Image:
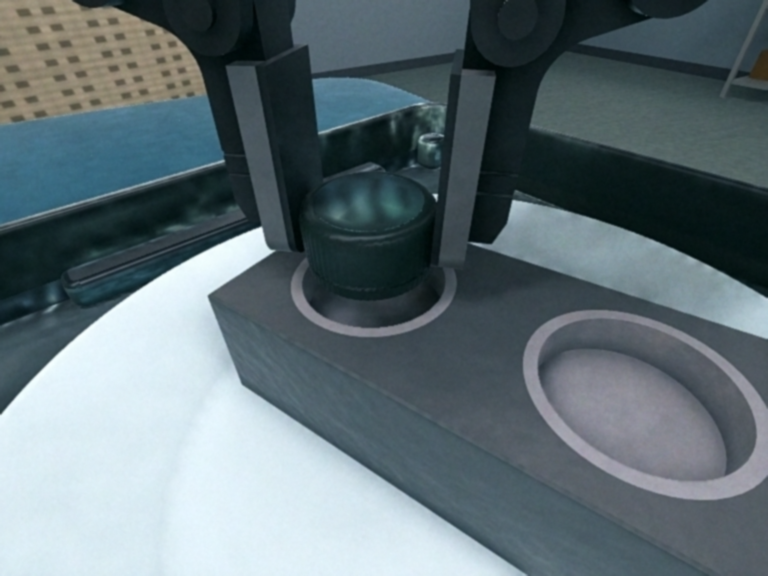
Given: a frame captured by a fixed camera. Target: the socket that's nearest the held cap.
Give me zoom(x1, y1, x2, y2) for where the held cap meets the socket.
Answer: zoom(230, 110, 510, 390)
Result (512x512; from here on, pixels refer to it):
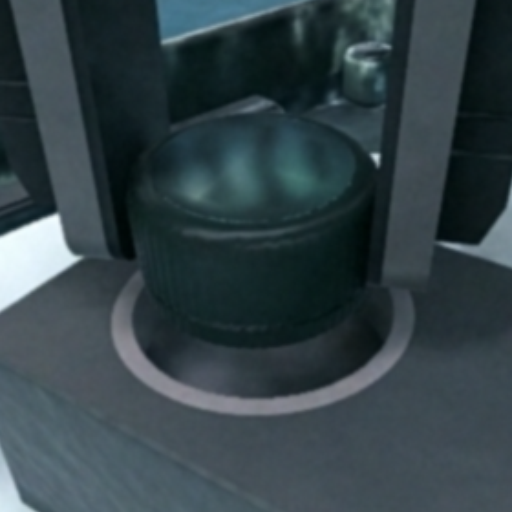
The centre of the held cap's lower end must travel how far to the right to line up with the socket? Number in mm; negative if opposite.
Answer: +0.4
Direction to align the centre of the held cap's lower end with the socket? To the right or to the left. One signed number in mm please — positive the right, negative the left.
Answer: +0.4
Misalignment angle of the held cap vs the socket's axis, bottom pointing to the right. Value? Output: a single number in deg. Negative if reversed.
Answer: 0
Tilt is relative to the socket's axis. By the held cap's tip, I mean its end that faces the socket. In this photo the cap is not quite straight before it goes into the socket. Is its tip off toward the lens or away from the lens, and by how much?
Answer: Away from the lens, 3°
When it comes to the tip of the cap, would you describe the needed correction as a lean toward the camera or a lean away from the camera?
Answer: Toward
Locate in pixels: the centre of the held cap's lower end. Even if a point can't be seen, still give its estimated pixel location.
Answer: (258, 272)
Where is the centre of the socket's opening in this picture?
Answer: (262, 305)
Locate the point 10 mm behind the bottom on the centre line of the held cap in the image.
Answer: (255, 206)
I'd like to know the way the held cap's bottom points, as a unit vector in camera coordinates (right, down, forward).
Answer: [0.01, 0.74, 0.68]
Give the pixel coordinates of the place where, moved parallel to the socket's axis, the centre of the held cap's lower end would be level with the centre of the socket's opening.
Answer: (259, 305)
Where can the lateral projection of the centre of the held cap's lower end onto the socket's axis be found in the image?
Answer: (261, 272)
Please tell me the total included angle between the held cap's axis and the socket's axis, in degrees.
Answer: 3
